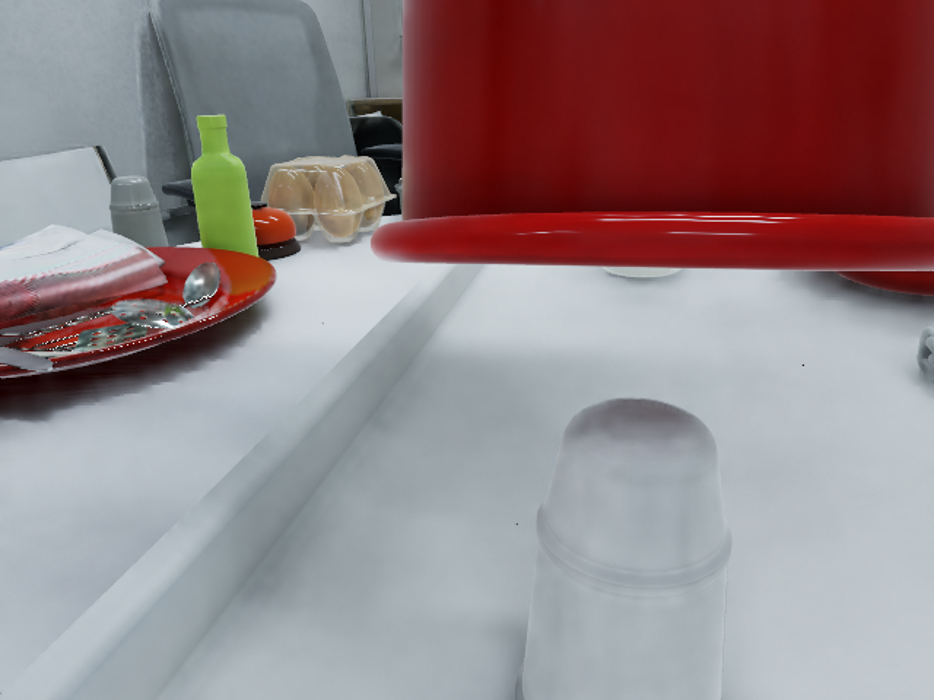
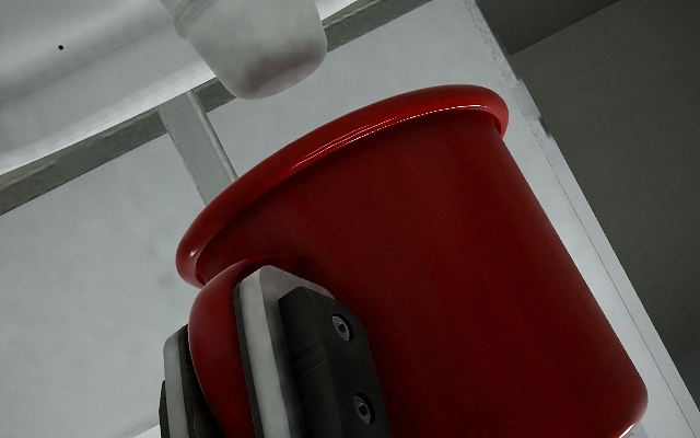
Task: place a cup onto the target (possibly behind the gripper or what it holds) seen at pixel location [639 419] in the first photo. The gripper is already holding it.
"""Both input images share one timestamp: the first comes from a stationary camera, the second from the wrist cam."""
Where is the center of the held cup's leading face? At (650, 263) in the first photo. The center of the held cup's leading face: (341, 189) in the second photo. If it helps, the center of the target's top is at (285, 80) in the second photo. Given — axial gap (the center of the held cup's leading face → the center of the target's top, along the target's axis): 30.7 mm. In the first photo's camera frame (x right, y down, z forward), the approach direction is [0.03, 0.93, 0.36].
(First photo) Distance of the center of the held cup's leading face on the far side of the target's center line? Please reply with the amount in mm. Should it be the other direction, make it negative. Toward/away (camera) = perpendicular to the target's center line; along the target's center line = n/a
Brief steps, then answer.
The first photo: leading end at (650, 263), target at (639, 419)
The second photo: leading end at (341, 189), target at (285, 80)
Let g be the gap along the axis, d the offset away from the first photo's camera, and s the offset to the right in the first photo
s ≈ 0.2 mm
In the first photo it looks 25.9 mm out along the axis: 0.89 g + 0.45 d = 25.9
In the second photo it looks 30.6 mm out along the axis: 0.97 g - 0.24 d + 0.02 s = 30.6
Solving: g = 30.7 mm, d = -3.2 mm
Final answer: -3.2
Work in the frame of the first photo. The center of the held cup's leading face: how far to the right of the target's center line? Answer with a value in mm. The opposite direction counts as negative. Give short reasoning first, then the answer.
Leading end at (650, 263), target at (639, 419)
Gap along the axis ≈ 30.7 mm
Pushed straight on, it lands at (639, 428)
Its miss has a component of 1.1 px to the right
Scale that way ≈ 5.61 px/mm
Offset = 1.1 / 5.61 = 0.2 mm
Final answer: 0.2
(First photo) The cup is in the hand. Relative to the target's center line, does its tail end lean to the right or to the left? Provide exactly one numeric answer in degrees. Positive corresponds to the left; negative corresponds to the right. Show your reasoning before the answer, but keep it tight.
Leading end at (650, 263)
30 mm back along its center line: (659, 73)
If it were straight, that would be at (664, 67)
The difference has a component of 4.2 px to the left
At about 6.73 px/mm, that's 4.2 / 6.73 = 0.6 mm
Its tail end leans asin(0.6 / 30) = 1° that way, so its leading end points to the right
Final answer: 1
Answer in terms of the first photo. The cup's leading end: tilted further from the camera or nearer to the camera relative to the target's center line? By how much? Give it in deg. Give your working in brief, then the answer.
If it were straight, the cup would be seen about 76° from end-on
It's seen about 89° from end-on
Its tail end leans 89 - 76 = 13° further from the camera, so its leading end points nearer to the camera
Final answer: nearer, 13°
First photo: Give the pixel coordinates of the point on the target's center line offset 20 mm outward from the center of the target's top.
(646, 317)
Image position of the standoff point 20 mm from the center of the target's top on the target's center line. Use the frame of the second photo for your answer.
(321, 150)
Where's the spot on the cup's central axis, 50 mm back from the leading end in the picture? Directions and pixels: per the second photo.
(433, 365)
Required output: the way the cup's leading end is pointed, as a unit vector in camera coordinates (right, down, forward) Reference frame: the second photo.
[-0.44, -0.85, 0.27]
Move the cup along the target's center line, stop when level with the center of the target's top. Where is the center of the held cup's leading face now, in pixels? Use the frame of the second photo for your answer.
(286, 84)
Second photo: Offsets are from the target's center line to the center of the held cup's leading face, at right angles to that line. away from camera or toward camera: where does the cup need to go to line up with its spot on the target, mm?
toward camera, 3.5 mm
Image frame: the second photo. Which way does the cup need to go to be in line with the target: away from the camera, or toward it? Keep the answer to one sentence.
It needs to go toward the camera.
